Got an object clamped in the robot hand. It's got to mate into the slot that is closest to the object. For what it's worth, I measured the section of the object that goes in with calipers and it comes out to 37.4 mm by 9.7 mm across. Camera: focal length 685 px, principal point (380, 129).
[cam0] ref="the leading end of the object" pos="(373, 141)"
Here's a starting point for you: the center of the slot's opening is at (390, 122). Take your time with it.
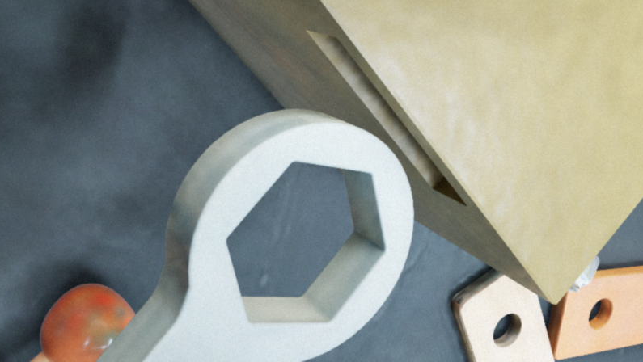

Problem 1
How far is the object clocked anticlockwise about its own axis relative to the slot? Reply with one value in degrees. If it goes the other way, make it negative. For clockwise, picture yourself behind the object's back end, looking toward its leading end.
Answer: -4
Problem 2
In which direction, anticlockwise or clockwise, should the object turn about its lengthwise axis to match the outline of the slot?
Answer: Anticlockwise
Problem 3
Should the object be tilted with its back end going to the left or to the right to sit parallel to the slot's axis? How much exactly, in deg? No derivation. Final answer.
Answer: 5° left
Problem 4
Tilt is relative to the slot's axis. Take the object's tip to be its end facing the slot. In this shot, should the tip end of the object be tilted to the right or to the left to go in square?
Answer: It should be tilted to the right.
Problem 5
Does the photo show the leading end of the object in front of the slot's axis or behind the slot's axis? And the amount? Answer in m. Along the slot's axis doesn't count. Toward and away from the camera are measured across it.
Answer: 0.001 m behind
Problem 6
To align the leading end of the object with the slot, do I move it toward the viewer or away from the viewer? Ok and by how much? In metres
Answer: 0.001 m toward
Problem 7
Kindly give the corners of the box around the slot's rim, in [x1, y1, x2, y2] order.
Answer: [305, 29, 468, 207]
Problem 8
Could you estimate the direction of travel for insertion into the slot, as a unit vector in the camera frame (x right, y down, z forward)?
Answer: [0.67, -0.71, 0.22]
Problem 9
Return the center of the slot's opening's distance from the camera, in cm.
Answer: 10.8 cm
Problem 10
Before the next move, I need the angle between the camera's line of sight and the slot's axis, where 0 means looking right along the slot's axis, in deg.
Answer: 76
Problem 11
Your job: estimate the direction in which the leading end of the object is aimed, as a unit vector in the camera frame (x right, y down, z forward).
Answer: [0.61, -0.76, 0.22]
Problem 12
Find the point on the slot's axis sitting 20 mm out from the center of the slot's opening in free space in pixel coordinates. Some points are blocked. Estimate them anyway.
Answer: (302, 215)
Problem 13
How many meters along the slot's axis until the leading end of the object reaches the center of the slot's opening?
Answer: 0.004 m
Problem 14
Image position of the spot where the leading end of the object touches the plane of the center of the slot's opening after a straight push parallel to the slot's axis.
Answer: (390, 123)
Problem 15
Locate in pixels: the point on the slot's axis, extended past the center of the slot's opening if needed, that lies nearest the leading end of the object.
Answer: (373, 140)
